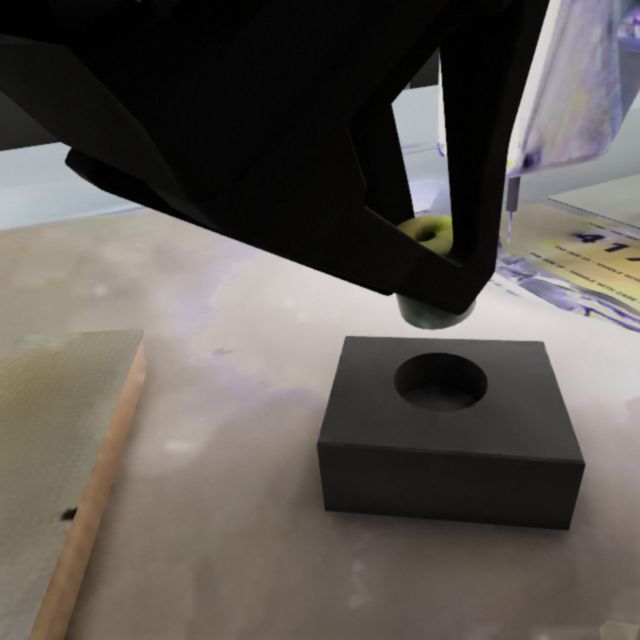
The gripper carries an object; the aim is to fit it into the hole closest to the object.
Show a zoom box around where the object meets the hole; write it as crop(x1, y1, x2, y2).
crop(300, 110, 640, 450)
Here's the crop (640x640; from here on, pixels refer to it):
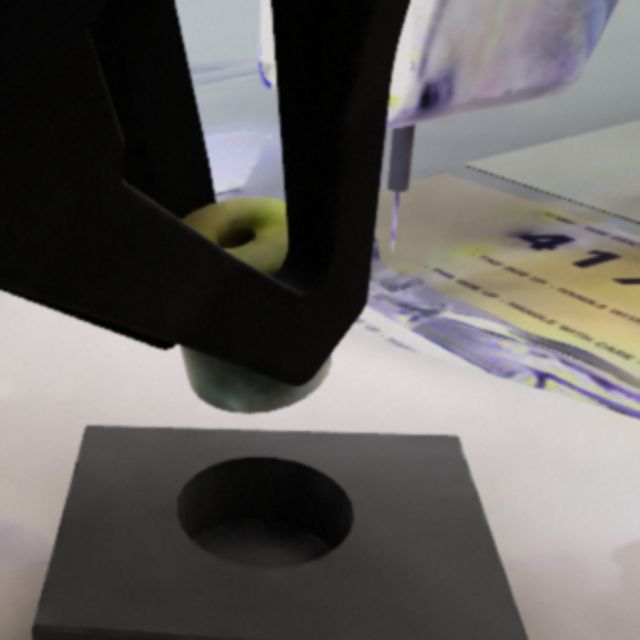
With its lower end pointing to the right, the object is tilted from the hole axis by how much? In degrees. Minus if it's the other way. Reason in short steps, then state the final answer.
Lower end at (258, 364)
20 mm back along its center line: (237, 239)
If it were straight, that would be at (263, 226)
The difference has a component of 24.6 px to the left
At about 8.18 px/mm, that's 24.6 / 8.18 = 3.0 mm
Its back end leans asin(3.0 / 20) = 9° that way, so its lower end points to the right
So: +9
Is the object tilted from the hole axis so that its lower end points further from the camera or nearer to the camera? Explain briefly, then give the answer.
If it were straight, the object would be seen about 61° from end-on
It's seen about 52° from end-on
Its back end leans 61 - 52 = 9° nearer to the camera, so its lower end points further from the camera
So: Further
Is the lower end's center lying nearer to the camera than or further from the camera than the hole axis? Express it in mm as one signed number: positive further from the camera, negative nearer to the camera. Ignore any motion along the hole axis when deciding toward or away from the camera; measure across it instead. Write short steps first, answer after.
Lower end at (258, 364), hole at (263, 507)
Gap along the axis ≈ 23.1 mm
Pushed straight in, it lands at (253, 499)
Its miss has a component of 7.6 px further from the camera
Scale that way ≈ 4.11 px/mm
Offset = 7.6 / 4.11 = 1.8 mm
So: +1.8
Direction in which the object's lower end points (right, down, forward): [0.27, 0.76, 0.59]
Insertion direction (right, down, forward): [0.09, 0.86, 0.51]
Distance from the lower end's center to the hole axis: 2.4 mm
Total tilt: 13°
